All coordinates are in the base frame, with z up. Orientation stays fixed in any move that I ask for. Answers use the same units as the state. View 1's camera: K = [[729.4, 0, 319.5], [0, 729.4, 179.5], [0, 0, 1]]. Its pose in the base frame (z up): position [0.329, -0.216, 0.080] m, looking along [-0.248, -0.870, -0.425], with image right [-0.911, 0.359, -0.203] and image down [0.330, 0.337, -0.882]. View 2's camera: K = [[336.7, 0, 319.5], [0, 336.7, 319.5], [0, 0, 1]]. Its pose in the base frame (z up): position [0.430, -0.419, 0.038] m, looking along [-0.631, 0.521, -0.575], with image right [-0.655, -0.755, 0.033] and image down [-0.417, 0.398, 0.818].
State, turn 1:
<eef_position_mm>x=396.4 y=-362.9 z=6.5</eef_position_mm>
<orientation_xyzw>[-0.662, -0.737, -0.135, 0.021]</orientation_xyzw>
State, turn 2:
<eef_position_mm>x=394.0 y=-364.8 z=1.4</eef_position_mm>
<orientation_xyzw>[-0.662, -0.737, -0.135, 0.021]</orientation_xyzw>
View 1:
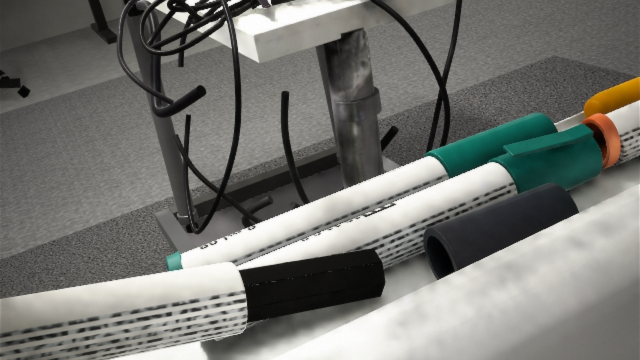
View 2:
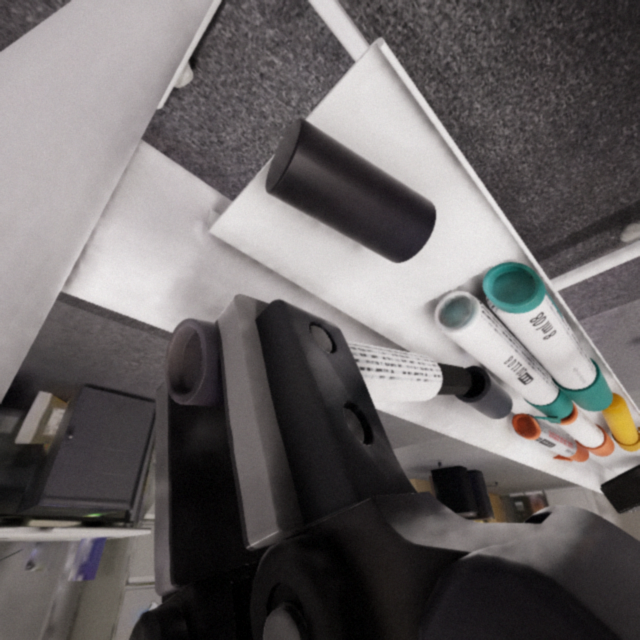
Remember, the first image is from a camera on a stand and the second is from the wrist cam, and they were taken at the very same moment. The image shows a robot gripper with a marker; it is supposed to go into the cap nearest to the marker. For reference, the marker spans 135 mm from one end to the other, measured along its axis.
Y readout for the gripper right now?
-364.8 mm

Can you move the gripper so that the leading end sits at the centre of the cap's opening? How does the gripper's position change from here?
x=-20.5 y=0.1 z=-5.1

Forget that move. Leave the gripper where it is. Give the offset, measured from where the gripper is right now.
x=0.0 y=0.0 z=0.0
